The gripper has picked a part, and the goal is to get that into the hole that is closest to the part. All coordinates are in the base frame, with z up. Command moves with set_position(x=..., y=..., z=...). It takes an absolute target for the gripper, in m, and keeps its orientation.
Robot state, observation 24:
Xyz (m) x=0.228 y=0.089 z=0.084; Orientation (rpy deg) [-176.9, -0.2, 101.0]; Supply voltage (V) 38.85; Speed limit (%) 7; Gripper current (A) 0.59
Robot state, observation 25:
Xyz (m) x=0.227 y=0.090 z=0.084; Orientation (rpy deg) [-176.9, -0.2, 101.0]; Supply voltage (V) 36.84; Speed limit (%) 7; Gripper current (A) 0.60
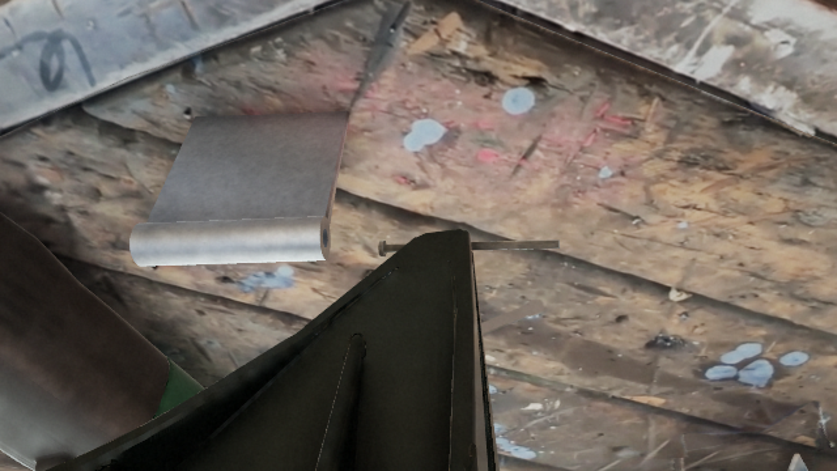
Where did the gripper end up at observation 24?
x=0.228 y=0.089 z=0.084

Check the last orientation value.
[-176.9, -0.2, 101.0]
